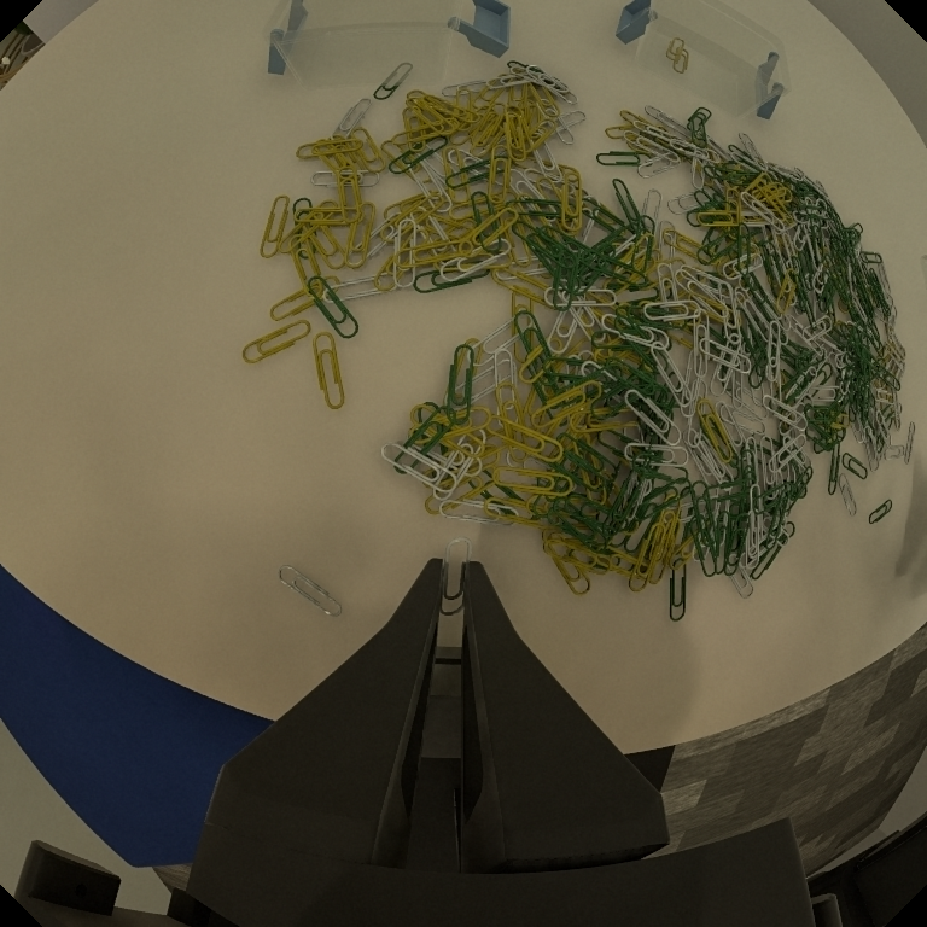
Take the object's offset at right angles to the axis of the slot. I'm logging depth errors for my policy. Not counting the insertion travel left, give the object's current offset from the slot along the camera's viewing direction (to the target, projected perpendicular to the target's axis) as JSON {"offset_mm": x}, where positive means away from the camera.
{"offset_mm": 3.7}
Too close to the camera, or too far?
Too far.
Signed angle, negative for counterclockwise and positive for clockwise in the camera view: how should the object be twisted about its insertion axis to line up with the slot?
18°
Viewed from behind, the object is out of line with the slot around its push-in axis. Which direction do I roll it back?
Clockwise
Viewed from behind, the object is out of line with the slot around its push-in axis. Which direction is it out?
Counterclockwise
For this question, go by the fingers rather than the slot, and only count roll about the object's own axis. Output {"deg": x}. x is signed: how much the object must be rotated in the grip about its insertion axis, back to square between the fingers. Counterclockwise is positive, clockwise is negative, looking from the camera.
{"deg": -21}
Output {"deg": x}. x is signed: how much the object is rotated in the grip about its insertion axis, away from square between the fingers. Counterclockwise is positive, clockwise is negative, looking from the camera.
{"deg": 21}
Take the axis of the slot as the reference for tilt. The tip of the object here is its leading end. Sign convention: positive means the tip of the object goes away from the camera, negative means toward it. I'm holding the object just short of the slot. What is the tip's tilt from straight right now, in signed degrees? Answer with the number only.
10
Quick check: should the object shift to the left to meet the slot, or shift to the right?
It should shift to the left.
